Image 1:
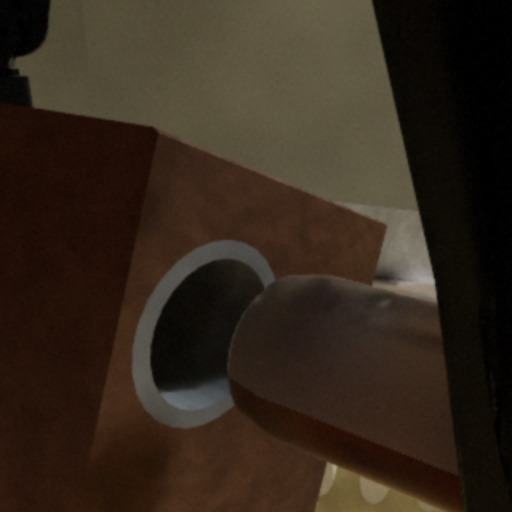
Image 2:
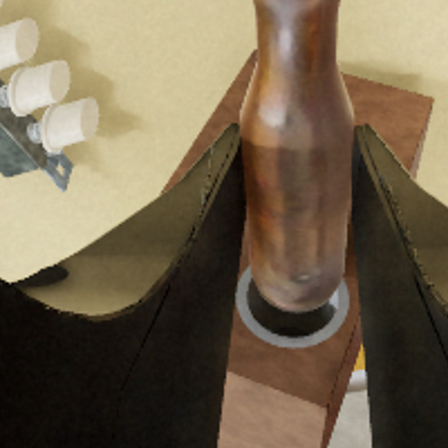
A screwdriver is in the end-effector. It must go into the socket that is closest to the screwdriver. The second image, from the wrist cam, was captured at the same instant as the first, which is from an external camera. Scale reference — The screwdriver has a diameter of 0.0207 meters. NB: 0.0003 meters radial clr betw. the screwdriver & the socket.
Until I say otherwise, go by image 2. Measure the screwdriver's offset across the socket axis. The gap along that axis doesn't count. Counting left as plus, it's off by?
-1 mm
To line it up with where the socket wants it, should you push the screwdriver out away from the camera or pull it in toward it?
Push out
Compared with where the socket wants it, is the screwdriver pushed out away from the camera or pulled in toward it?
Pulled in
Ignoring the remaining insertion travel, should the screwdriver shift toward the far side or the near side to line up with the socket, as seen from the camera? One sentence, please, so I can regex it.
It should shift toward the far side.
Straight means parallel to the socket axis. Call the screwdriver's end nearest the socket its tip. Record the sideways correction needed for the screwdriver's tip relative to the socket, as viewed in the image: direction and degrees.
Left, 3.1°
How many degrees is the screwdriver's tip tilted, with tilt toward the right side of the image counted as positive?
3.1°
